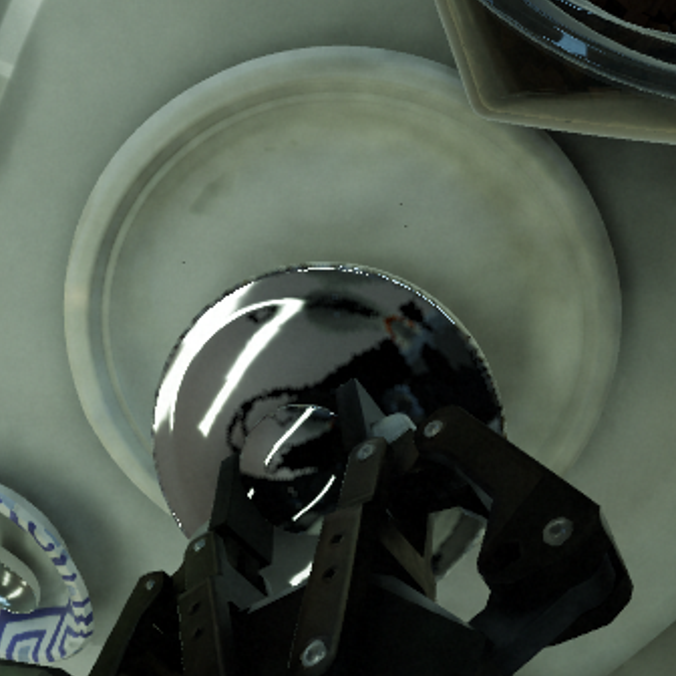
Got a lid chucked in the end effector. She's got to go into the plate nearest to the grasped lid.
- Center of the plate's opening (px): [340, 355]
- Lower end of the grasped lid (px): [326, 441]
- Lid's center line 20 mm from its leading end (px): [315, 456]
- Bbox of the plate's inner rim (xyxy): [91, 83, 595, 557]
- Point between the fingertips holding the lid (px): [302, 438]
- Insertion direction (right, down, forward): [0.21, -0.43, 0.88]
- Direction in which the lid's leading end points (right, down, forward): [0.34, -0.15, 0.93]
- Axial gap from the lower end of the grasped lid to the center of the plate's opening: 20 mm
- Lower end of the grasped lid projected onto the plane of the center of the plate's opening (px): [329, 415]
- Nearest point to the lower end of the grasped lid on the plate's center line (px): [338, 378]

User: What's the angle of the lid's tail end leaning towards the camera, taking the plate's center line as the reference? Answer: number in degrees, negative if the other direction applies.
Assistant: 15.7

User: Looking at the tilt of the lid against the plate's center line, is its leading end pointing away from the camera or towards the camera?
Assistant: Away

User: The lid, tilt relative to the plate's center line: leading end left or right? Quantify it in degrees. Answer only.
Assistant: 8.7 degrees right

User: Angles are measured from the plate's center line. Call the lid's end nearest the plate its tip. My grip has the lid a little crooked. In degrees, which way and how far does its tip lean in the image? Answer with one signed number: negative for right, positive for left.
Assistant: -8.7°

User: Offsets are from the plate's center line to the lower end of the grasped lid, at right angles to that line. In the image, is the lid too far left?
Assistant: Yes

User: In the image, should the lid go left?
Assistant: No

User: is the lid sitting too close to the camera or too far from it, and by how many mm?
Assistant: too far from the camera, 26 mm

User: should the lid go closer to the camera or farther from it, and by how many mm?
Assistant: closer to the camera, 26 mm
